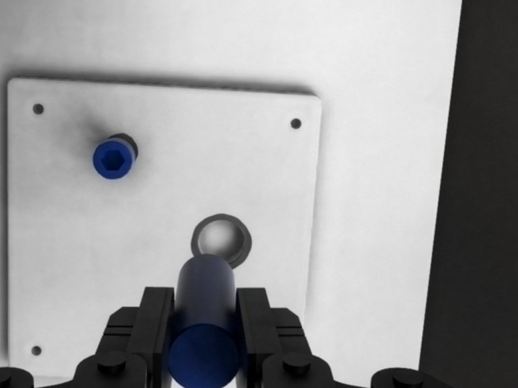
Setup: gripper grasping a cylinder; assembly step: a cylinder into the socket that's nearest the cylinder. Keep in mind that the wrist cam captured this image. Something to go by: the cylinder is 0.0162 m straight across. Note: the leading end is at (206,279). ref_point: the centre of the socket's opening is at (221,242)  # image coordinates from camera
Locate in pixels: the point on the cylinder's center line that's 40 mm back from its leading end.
(204,341)
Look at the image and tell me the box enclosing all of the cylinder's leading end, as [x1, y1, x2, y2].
[178, 253, 234, 306]
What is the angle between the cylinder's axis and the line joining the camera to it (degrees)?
20°
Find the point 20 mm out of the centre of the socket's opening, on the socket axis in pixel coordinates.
(221,260)
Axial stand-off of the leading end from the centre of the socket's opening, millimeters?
48 mm
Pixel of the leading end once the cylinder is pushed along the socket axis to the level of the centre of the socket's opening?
(208,234)
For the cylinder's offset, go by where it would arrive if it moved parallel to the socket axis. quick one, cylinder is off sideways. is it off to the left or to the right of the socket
to the left
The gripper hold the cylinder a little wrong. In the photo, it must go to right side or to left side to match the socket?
Right side
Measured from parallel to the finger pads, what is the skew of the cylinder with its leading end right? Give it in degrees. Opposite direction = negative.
1
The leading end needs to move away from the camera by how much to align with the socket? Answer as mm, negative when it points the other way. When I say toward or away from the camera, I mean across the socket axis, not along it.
3
